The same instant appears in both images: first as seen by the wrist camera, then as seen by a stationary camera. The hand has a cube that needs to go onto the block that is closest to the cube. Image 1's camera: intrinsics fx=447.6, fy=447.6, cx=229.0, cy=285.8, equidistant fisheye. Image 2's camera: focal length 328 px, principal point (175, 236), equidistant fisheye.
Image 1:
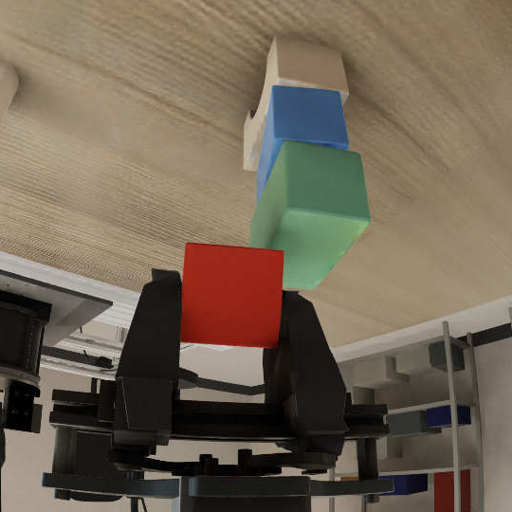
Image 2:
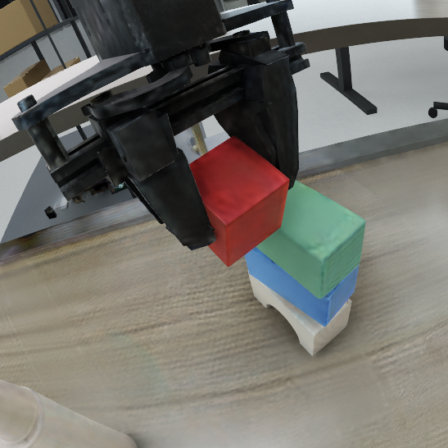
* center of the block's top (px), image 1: (303, 257)
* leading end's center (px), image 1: (229, 254)
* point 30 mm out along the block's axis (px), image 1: (306, 337)
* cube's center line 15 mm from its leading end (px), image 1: (227, 300)
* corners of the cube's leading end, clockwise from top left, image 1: (185, 241), (284, 250), (265, 265), (183, 259)
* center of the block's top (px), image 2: (295, 206)
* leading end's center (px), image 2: (233, 223)
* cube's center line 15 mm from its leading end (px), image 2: (232, 201)
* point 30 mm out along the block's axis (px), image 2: (288, 148)
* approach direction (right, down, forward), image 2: [0.32, 0.67, 0.67]
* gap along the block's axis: 0.62 cm
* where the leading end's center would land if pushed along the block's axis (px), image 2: (236, 233)
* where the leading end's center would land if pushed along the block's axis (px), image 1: (230, 238)
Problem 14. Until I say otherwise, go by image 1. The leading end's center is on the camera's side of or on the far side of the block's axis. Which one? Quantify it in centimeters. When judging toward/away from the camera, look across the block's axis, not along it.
1.45 cm to the camera's side
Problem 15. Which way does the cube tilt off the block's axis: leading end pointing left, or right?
right
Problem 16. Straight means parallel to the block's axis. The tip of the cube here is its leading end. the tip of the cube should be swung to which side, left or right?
left
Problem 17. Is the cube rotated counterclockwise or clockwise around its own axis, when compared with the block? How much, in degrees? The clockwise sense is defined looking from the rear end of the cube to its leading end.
2° counterclockwise
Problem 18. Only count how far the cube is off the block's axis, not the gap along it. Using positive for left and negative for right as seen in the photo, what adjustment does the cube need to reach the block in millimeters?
-25.5 mm
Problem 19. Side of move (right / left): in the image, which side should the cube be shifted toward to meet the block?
Right
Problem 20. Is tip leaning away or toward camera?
toward
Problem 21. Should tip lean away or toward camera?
away
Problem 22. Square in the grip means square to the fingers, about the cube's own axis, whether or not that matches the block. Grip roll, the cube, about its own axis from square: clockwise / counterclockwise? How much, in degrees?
2° counterclockwise
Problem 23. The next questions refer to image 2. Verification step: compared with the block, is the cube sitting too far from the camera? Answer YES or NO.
NO
